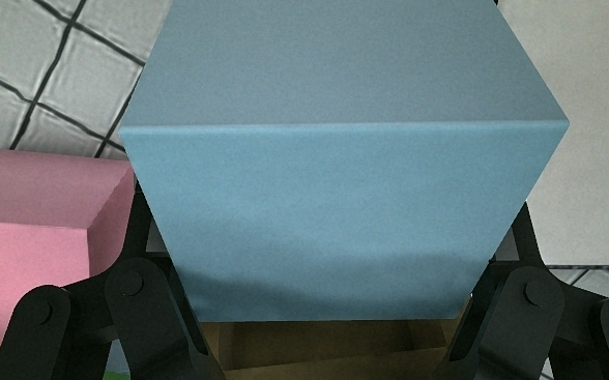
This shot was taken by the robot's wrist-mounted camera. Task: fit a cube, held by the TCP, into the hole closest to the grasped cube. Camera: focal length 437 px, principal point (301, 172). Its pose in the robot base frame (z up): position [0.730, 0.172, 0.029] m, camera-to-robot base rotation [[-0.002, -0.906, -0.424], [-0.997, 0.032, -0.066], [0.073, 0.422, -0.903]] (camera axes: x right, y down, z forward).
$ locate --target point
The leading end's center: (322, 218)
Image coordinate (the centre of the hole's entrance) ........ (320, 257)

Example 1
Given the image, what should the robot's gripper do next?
Roll the cube 6 degrees counterclockwise, as seen from its tail end. Move the cube 3 mm away from the camera. Then slide it straight in.
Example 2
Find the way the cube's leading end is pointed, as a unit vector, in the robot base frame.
[-0.93, -0.04, -0.38]
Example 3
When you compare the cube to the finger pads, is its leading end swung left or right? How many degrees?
right, 1 degree
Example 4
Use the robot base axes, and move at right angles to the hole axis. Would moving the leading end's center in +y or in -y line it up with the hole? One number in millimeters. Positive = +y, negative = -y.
0
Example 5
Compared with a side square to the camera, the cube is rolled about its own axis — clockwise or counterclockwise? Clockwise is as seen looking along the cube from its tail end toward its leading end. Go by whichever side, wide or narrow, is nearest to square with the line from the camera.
counterclockwise
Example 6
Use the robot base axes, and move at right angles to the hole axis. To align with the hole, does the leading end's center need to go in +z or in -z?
-z
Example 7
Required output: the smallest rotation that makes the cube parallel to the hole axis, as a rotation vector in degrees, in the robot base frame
[0, -1, 0]
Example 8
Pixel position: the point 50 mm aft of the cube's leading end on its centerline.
(326, 95)
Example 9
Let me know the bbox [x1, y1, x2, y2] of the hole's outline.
[218, 175, 448, 371]
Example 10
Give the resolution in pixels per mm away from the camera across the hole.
2.3
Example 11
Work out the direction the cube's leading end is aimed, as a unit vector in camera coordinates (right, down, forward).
[0.02, 0.68, 0.73]
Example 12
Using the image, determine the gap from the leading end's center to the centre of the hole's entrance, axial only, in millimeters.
31 mm
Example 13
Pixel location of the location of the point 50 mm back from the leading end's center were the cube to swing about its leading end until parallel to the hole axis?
(329, 98)
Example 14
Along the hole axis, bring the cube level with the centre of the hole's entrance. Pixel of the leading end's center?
(320, 266)
